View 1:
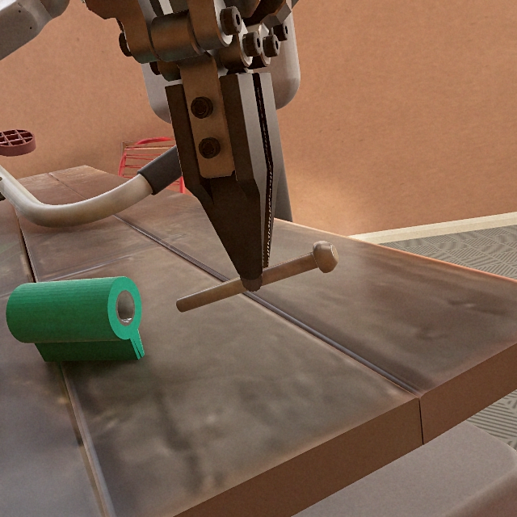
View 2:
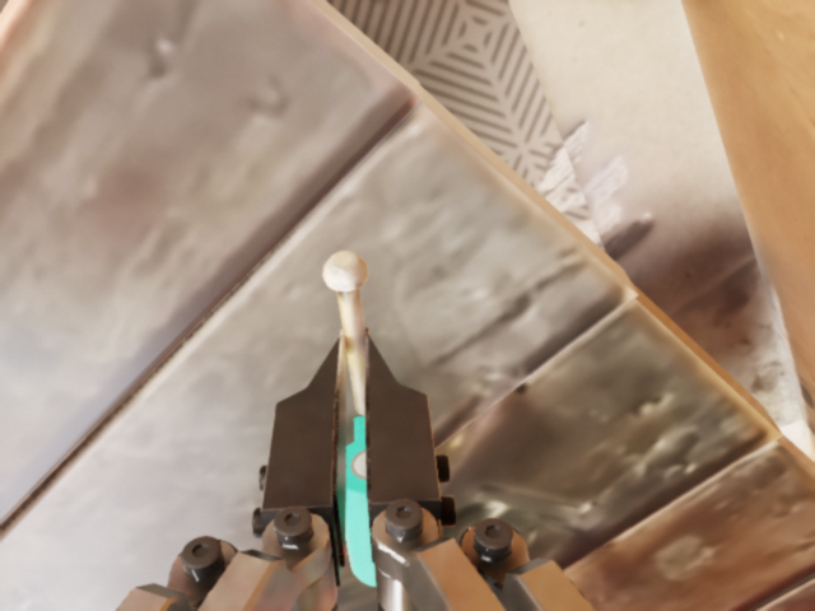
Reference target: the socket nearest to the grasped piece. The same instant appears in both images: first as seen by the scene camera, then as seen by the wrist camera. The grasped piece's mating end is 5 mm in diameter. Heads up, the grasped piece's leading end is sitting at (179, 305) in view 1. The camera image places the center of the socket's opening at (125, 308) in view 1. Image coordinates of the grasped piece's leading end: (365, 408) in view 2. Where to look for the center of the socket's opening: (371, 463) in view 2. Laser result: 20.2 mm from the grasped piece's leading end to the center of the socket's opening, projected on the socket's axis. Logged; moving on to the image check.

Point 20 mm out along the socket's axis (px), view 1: (179, 305)
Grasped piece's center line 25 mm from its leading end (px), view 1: (246, 283)
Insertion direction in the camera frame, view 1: [-0.95, 0.07, 0.30]
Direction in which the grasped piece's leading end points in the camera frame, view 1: [-0.87, 0.31, 0.38]
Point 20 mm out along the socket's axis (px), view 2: (364, 408)
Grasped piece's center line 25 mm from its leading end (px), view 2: (356, 348)
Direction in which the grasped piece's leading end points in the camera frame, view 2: [0.04, 0.66, 0.75]
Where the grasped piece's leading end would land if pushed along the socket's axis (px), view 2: (372, 463)
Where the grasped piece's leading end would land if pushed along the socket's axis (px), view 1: (125, 308)
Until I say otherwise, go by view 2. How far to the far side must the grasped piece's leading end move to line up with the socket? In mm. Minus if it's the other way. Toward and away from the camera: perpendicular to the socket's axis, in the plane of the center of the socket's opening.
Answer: 0
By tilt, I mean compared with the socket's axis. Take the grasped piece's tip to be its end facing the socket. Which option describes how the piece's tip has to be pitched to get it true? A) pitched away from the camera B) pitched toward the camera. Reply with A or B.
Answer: B
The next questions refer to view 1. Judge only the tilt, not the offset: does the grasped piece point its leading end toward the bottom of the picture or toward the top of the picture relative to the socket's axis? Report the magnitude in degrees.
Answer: Down, 13°
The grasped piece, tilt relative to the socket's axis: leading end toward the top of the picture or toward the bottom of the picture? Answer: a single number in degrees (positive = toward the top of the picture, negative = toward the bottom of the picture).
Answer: -13
